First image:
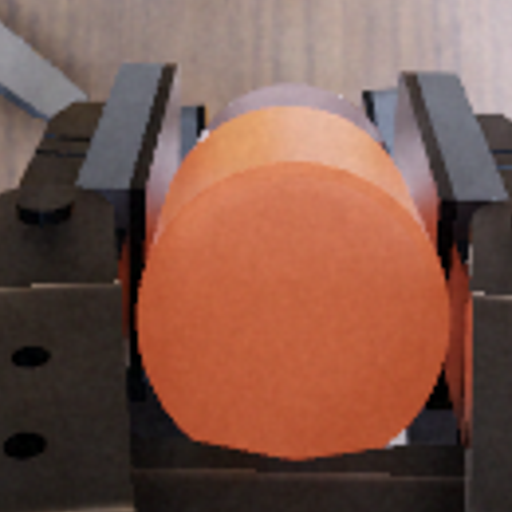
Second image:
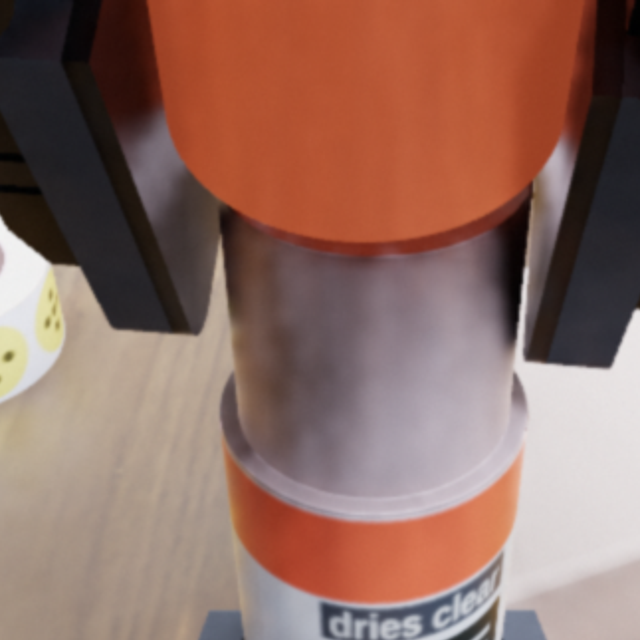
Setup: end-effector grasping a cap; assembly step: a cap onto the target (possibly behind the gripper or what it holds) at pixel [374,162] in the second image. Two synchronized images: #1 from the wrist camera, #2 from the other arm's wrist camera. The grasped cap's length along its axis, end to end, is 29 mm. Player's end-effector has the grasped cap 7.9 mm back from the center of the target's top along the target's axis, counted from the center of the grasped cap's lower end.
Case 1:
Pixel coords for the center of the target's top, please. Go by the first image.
(290, 189)
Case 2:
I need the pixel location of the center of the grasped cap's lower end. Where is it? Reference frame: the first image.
(287, 233)
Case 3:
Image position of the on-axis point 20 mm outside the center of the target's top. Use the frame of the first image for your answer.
(290, 191)
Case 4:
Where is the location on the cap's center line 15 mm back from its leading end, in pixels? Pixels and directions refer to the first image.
(290, 275)
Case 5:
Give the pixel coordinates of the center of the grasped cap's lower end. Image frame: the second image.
(365, 94)
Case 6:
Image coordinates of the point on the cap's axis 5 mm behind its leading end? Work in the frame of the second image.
(365, 32)
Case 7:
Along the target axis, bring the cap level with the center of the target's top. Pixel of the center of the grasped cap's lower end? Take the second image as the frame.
(365, 195)
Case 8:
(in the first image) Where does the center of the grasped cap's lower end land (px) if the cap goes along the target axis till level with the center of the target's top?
(288, 230)
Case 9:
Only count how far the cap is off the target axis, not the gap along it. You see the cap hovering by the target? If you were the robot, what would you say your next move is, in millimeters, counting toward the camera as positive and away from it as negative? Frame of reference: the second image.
-4 mm
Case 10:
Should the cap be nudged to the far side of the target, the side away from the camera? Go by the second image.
Yes
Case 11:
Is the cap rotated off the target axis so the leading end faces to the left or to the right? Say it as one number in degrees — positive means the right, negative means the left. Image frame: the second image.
0
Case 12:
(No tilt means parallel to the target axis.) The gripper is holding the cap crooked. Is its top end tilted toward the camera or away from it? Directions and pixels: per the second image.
toward
